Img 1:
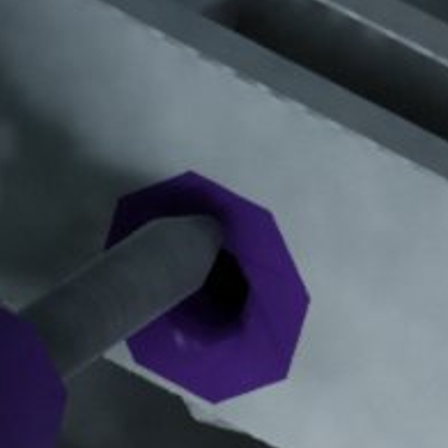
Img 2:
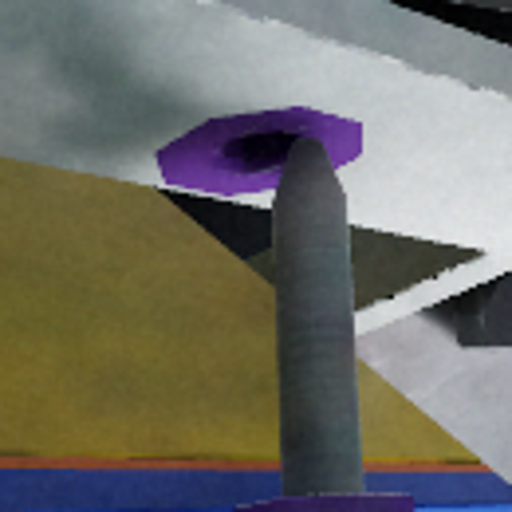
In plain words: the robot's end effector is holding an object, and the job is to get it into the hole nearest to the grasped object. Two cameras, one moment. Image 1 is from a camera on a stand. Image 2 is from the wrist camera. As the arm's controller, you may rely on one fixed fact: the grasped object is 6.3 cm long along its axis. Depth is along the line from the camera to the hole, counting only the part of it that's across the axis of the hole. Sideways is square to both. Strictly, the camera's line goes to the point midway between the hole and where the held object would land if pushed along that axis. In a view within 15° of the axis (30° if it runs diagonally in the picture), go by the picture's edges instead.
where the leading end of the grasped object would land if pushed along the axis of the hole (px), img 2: (305, 128)
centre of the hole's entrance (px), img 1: (202, 288)
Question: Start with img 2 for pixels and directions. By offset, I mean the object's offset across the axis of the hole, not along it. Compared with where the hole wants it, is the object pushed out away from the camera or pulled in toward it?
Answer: Pulled in
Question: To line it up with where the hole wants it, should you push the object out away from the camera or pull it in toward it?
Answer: Push out
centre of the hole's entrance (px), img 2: (261, 153)
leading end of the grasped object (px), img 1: (211, 230)
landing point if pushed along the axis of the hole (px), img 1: (219, 225)
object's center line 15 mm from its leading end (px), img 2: (315, 324)
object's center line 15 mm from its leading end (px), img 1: (95, 308)
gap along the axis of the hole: 1.1 mm
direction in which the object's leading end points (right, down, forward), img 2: [-0.07, -0.91, 0.41]
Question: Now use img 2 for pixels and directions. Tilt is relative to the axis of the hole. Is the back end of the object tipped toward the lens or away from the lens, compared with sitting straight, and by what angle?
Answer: Away from the lens, 2°
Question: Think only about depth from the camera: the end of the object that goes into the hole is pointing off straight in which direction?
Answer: Toward the camera
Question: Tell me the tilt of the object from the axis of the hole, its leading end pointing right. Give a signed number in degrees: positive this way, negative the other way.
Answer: +6
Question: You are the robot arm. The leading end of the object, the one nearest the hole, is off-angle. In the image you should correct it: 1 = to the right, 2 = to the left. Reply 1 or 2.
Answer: 2
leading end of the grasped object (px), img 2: (306, 141)
